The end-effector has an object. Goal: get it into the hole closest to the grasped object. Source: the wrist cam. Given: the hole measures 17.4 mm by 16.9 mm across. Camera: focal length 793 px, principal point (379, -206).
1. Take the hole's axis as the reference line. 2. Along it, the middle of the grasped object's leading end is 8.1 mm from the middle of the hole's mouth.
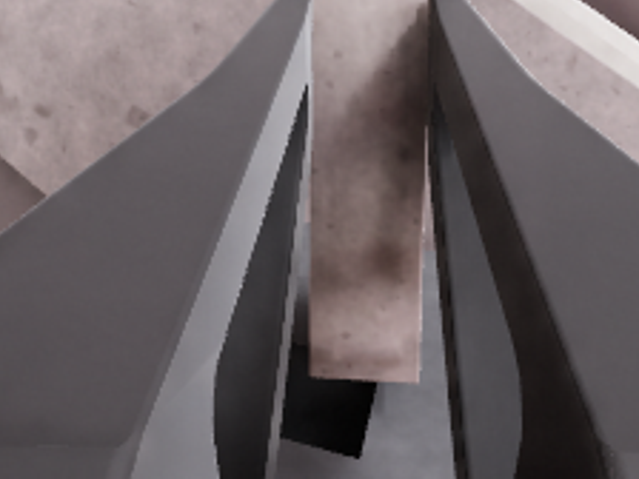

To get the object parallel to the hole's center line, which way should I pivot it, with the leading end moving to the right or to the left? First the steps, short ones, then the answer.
Leading end at (366, 338)
50 mm back along its center line: (371, 35)
If it were straight, that would be at (403, 26)
The difference has a component of 31.0 px to the left
At about 6.85 px/mm, that's 31.0 / 6.85 = 4.5 mm
Its tail end leans asin(4.5 / 50) = 5° that way, so its leading end points to the right
So: Left

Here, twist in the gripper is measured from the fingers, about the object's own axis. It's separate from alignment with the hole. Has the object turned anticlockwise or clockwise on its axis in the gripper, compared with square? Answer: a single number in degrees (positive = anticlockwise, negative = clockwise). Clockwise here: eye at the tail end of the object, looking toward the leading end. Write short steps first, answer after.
Across its leading end, its midline runs from (315, 335) to (418, 340)
Square in the fingers, that would run from (314, 337) to (418, 338)
So it's rolled about 2° clockwise
So: -2

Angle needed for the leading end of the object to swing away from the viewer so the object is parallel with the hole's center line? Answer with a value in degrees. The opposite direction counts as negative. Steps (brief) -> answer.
If it were straight, the object would be seen about 50° from end-on
It's seen about 46° from end-on
Its tail end leans 50 - 46 = 4° toward the viewer, so its leading end points away from the viewer
So: -4

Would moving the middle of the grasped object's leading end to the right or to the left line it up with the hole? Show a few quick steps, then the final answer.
Leading end at (366, 338), hole at (315, 394)
Gap along the axis ≈ 8.1 mm
Pushed straight in, it lands at (361, 386)
Its miss has a component of 44.1 px to the right
Scale that way ≈ 6.51 px/mm
Offset = 44.1 / 6.51 = 6.8 mm
So: Left

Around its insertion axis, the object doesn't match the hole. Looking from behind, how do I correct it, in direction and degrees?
Clockwise by 9°

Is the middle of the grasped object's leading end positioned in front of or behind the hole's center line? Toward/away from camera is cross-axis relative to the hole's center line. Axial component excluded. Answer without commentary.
Behind

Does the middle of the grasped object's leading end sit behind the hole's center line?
Yes

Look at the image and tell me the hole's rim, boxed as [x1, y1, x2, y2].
[242, 339, 381, 459]

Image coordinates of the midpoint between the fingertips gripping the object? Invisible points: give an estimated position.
(371, 10)

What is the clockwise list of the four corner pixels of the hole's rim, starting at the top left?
(278, 339), (381, 365), (360, 459), (242, 427)

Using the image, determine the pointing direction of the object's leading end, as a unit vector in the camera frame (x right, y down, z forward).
[-0.02, 0.99, 0.17]

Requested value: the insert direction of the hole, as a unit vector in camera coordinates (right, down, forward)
[-0.11, 0.99, 0.10]

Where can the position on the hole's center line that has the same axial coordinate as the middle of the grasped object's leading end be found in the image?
(321, 345)

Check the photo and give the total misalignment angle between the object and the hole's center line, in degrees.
7
